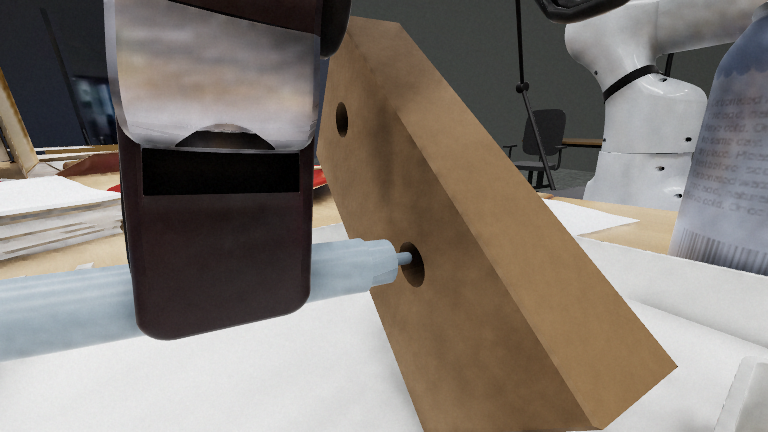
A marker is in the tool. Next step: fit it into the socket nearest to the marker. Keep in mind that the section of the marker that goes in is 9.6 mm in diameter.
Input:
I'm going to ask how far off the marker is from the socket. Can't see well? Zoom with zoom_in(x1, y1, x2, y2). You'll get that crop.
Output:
zoom_in(290, 160, 450, 320)
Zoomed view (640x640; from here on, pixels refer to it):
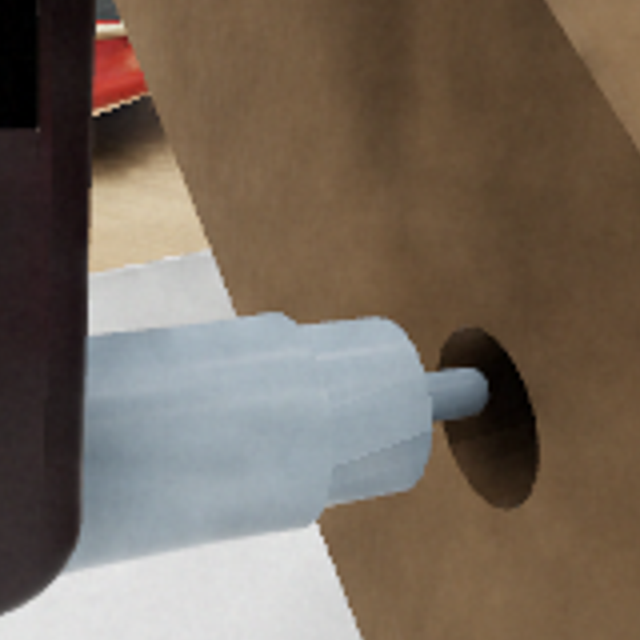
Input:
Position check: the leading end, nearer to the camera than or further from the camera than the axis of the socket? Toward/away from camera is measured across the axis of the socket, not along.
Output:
Nearer
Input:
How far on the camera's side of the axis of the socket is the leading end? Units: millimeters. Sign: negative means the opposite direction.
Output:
1.4
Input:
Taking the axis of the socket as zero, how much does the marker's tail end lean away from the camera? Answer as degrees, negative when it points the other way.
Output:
-4
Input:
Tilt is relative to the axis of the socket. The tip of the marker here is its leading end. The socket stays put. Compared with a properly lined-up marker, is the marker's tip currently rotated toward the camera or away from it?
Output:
The tip is rotated 4° away from the camera.
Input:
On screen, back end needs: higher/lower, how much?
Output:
Lower, 5°
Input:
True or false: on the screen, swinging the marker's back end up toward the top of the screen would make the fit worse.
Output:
True
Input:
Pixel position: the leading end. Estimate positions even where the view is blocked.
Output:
(485, 389)
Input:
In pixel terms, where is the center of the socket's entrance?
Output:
(484, 417)
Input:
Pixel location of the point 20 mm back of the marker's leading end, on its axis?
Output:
(153, 440)
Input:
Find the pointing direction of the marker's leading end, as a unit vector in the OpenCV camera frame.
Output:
[0.87, -0.06, 0.48]
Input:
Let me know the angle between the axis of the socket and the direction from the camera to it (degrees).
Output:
61°
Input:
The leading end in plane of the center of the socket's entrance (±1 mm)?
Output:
Yes
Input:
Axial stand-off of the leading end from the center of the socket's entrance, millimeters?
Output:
0.3 mm
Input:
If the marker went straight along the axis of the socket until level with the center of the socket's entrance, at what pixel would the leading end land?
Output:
(489, 388)
